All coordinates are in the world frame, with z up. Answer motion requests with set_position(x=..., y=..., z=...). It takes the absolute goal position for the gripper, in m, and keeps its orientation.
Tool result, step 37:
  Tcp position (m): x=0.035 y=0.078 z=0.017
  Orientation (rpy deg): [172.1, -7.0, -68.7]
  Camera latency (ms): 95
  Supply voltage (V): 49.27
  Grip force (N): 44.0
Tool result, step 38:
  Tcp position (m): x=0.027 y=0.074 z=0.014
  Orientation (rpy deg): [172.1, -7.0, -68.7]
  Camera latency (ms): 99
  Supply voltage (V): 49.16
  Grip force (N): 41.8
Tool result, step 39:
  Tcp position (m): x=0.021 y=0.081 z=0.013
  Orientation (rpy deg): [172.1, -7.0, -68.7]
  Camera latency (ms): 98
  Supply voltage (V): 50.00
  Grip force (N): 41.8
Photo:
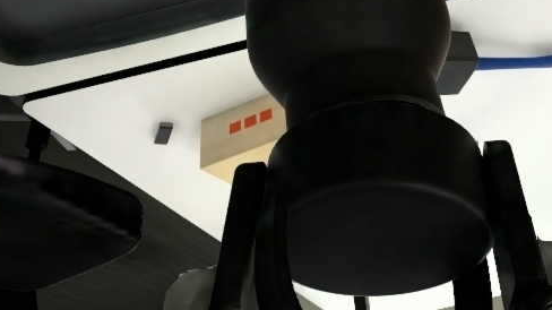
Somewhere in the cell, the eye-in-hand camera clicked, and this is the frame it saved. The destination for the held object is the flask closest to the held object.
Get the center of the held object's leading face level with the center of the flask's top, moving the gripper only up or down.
set_position(x=0.021, y=0.081, z=-0.005)
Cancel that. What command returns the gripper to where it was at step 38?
set_position(x=0.027, y=0.074, z=0.014)
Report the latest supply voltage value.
50.00 V
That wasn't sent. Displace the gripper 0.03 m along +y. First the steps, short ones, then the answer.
Now at x=0.021 y=0.081 z=0.013
Move by x=0.000 y=0.030 z=0.000
x: 0.021 + 0.000 = 0.021
y: 0.081 + 0.030 = 0.111
z: 0.013 + 0.000 = 0.013
Final answer: set_position(x=0.021, y=0.111, z=0.013)
